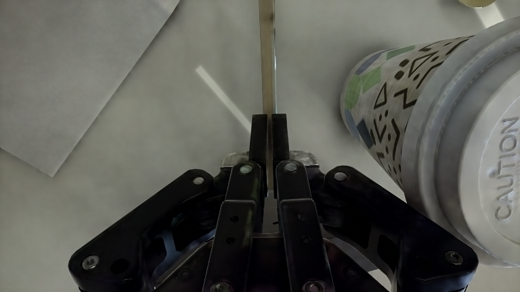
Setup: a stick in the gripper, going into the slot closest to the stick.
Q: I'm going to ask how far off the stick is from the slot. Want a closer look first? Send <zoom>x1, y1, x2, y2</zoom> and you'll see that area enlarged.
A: <zoom>230, 160, 340, 270</zoom>
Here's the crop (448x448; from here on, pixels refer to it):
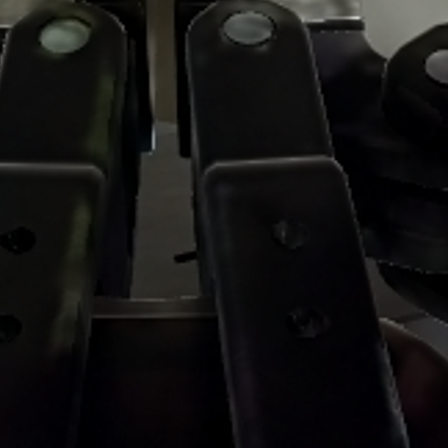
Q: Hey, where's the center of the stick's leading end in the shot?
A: (171, 121)
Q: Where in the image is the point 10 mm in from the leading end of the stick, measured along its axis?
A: (169, 50)
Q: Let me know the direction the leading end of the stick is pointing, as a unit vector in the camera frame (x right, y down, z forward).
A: [0.04, 0.92, 0.39]
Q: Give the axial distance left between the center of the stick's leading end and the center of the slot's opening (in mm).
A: 17.9
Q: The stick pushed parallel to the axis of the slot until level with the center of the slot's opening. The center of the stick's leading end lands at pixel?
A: (196, 246)
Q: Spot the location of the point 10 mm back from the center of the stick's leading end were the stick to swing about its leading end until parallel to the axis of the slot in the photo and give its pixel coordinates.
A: (157, 48)
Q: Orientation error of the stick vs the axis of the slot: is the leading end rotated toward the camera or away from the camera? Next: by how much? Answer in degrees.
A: 6 degrees away
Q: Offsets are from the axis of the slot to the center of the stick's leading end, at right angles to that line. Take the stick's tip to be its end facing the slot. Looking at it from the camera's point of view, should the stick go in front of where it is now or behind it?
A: front
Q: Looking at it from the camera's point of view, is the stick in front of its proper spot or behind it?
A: behind
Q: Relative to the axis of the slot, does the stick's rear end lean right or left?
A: Right
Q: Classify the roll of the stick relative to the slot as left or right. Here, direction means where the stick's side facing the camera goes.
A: Left
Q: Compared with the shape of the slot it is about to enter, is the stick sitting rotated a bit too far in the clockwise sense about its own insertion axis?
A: Yes
